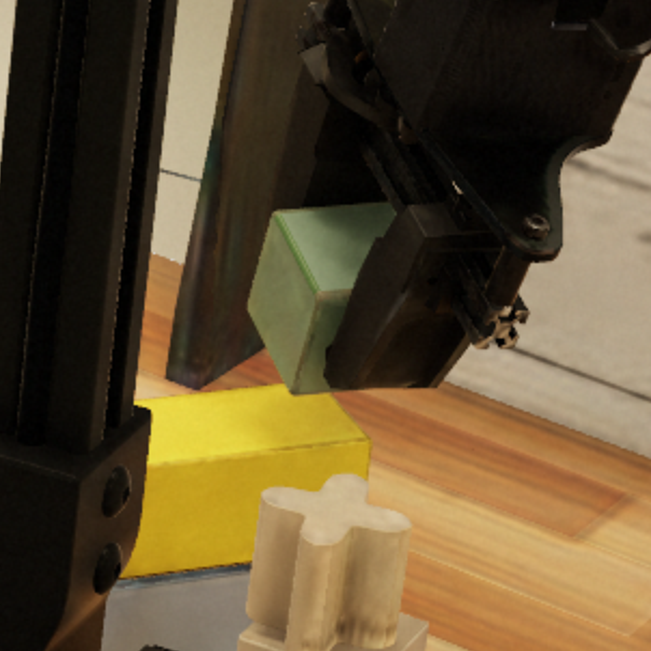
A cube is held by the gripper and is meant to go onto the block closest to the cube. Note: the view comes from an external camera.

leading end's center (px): [329, 348]
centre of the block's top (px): [221, 422]
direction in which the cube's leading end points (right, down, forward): [-0.17, 0.74, 0.64]
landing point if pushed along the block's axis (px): [317, 435]
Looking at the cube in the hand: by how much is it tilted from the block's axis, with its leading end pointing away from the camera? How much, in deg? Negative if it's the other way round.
13
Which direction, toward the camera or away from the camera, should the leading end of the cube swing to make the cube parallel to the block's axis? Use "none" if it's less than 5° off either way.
toward
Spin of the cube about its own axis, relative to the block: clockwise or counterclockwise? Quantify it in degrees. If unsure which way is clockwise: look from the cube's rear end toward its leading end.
clockwise, 2°
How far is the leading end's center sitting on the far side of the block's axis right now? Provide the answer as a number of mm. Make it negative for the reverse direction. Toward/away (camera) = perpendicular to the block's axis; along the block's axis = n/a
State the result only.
-0.2
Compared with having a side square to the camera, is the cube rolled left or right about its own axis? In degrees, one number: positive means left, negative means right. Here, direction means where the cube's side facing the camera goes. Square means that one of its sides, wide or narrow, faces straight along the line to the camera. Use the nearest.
-31
